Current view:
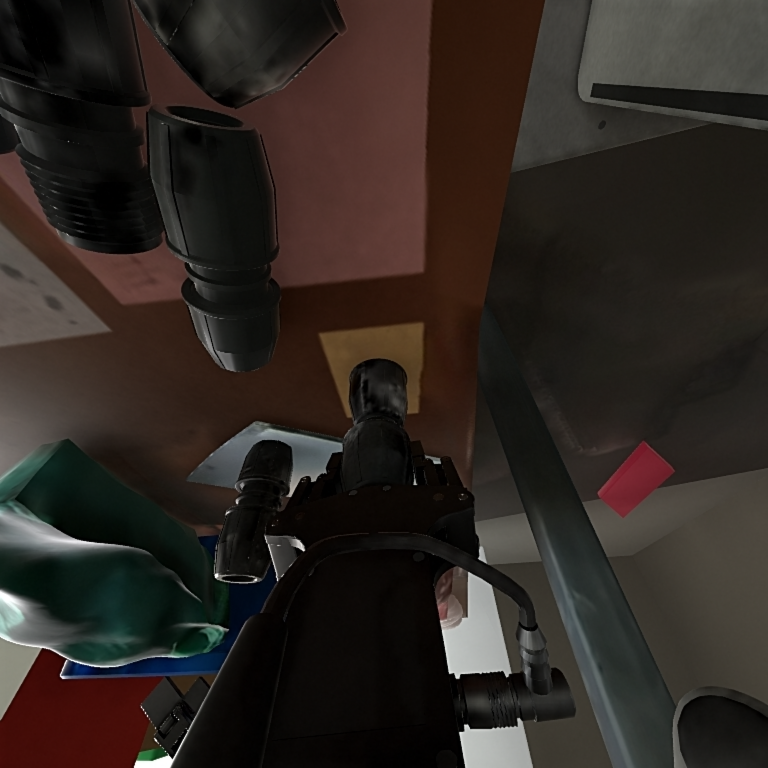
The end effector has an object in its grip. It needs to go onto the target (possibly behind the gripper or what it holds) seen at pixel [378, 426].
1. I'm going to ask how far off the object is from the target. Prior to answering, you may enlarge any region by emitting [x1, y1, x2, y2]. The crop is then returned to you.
[320, 390, 440, 510]
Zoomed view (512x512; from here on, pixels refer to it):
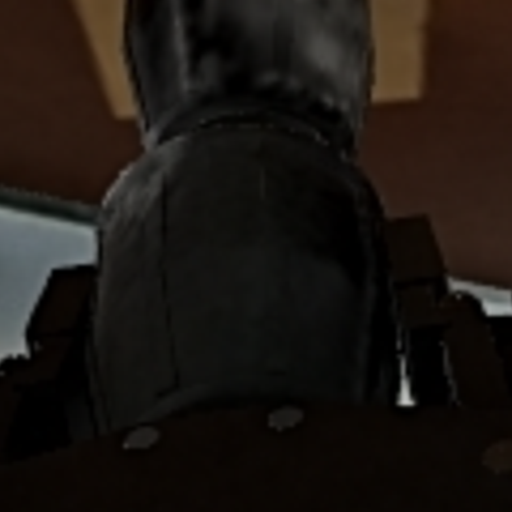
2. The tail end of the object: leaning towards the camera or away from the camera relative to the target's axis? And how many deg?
towards, 18°
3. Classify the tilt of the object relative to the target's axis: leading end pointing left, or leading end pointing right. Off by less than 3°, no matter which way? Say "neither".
neither
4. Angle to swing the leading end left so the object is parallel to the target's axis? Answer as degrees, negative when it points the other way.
-1
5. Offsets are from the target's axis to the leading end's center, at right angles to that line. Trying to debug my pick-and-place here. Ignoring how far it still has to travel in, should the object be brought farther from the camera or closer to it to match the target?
Closer
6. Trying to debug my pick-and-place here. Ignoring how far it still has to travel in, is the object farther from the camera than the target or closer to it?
Farther
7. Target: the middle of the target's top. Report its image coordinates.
(251, 157)
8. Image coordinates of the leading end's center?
(242, 242)
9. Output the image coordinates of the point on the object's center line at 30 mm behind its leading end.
(246, 386)
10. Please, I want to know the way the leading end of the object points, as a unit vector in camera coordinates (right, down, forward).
[-0.04, -0.48, 0.88]
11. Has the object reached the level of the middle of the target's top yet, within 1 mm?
no
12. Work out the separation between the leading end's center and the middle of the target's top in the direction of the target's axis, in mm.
13.5 mm
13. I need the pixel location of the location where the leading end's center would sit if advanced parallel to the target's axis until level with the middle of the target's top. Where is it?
(242, 171)
